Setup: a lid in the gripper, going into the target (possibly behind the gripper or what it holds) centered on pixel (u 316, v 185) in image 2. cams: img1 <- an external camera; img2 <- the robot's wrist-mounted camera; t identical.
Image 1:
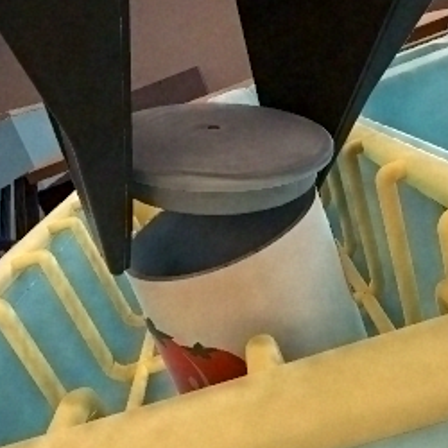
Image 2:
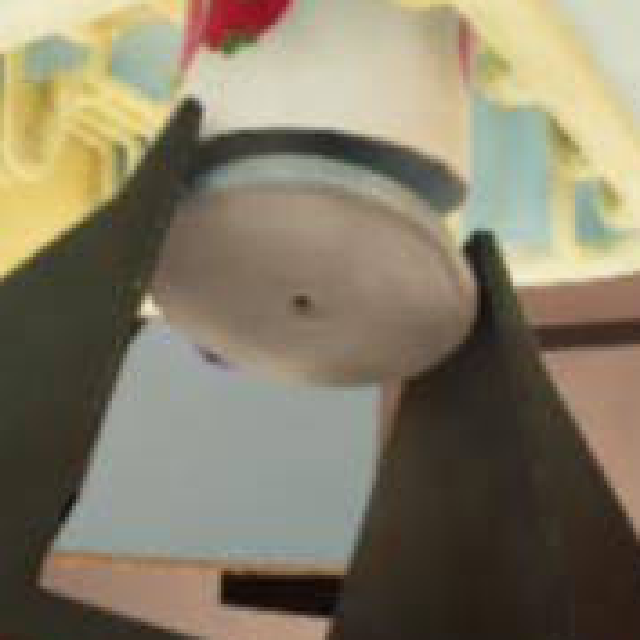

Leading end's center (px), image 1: (213, 162)
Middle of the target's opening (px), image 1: (217, 215)
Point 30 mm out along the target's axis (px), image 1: (166, 88)
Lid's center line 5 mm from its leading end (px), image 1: (213, 139)
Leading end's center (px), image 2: (312, 257)
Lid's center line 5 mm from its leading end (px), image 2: (306, 286)
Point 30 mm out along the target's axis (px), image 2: (300, 388)
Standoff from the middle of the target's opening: 12.4 mm
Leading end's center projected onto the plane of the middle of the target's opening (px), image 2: (318, 173)
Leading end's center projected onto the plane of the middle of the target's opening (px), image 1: (234, 215)

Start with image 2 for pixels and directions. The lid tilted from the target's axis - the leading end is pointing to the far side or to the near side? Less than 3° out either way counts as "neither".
Far side

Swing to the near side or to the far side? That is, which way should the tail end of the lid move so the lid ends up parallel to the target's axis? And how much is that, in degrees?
Far side, 22°

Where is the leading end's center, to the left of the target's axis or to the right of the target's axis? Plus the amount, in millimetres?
Right, 0.3 mm

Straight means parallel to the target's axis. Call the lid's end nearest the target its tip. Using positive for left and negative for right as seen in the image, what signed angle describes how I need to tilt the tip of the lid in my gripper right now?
6°

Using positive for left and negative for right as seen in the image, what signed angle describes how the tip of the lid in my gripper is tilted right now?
-6°

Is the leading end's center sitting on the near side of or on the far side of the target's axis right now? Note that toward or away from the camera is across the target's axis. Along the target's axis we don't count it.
Near side

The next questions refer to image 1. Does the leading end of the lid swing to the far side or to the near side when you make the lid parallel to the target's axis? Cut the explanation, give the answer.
Near side

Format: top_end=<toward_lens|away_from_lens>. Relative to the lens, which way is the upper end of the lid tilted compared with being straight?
top_end=toward_lens
